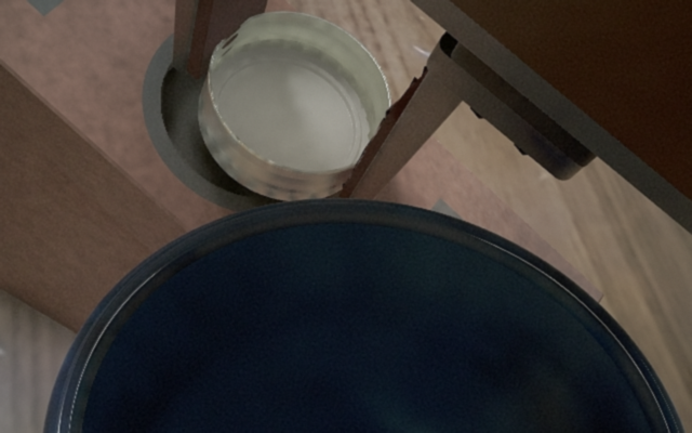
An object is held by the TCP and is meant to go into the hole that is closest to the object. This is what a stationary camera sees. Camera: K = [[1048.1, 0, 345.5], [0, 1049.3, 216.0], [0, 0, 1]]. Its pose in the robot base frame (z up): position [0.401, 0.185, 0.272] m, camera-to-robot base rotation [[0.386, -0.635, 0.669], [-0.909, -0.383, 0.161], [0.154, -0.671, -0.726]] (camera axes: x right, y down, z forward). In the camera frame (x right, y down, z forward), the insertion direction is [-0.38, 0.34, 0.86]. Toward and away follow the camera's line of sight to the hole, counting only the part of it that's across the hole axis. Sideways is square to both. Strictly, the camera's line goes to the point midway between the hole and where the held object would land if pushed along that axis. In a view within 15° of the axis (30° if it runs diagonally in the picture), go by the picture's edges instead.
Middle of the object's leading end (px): (285, 123)
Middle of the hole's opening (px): (251, 111)
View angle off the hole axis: 31.8°
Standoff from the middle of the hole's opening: 3.6 mm
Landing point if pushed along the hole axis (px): (279, 130)
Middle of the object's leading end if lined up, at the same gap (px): (257, 104)
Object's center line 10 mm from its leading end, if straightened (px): (301, 103)

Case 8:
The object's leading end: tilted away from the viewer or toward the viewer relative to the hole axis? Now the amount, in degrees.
2.2° toward

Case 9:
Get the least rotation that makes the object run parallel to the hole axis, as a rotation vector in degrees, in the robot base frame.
[6, -3, 0]

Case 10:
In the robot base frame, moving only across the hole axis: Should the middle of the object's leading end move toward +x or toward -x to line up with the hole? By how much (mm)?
0.4 mm -x

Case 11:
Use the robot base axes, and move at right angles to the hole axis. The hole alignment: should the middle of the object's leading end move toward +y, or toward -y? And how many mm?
6.7 mm +y

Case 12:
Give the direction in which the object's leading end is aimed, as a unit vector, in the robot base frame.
[0.17, 0.25, -0.95]

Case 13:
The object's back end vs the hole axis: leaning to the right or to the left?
Left

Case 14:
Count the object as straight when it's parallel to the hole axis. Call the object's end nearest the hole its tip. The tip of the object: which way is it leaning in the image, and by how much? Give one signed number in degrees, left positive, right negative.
-6.5°

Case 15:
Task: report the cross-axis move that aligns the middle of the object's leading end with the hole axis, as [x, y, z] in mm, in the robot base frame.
[-0.4, 6.7, 2.5]
